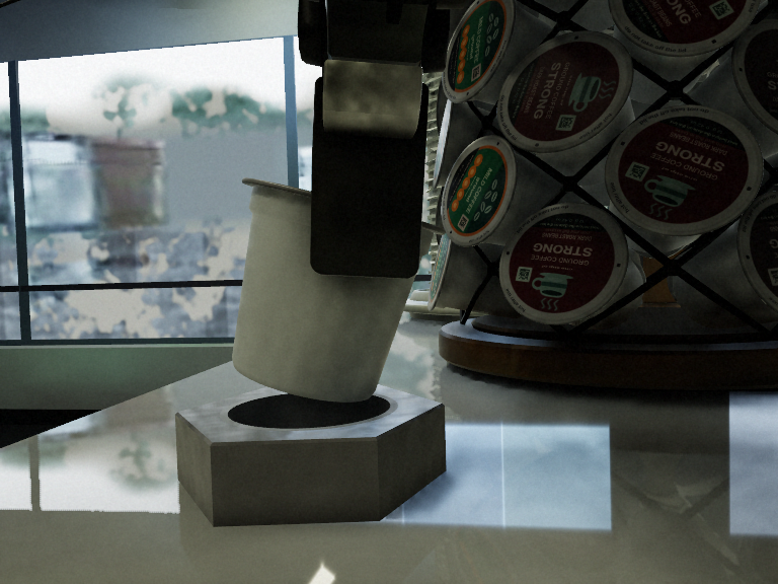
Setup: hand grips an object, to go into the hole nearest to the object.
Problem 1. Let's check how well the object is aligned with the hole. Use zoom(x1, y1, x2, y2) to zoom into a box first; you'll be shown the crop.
zoom(160, 180, 490, 510)
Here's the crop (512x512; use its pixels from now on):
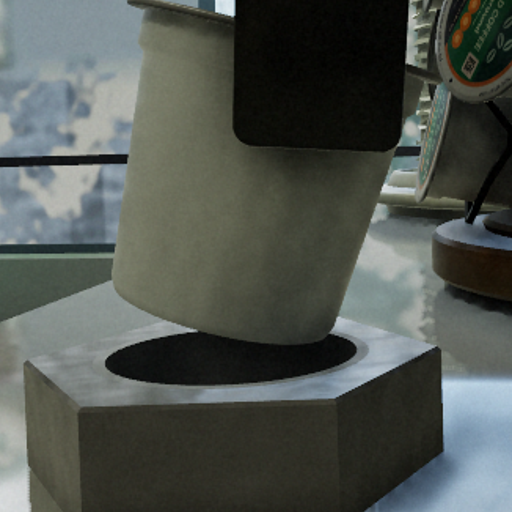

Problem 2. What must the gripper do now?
Swing the object's top 15 degrees left and 5 degrees farther from the camera, pivoting on its leading end. Move the object 1.4 mm right and 3.4 mm closer to the camera. Then slide it straight in.
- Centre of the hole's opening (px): (232, 352)
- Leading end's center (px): (222, 308)
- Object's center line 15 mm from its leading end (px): (244, 218)
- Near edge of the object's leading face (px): (220, 340)
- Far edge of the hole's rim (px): (231, 328)
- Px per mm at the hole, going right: 6.4
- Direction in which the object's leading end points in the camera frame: [-0.25, 0.97, 0.08]
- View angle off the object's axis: 76 degrees
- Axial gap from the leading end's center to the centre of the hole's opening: 6.6 mm
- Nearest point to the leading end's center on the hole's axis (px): (231, 311)
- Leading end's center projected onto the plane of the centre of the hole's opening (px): (223, 348)
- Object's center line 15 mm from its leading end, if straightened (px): (219, 215)
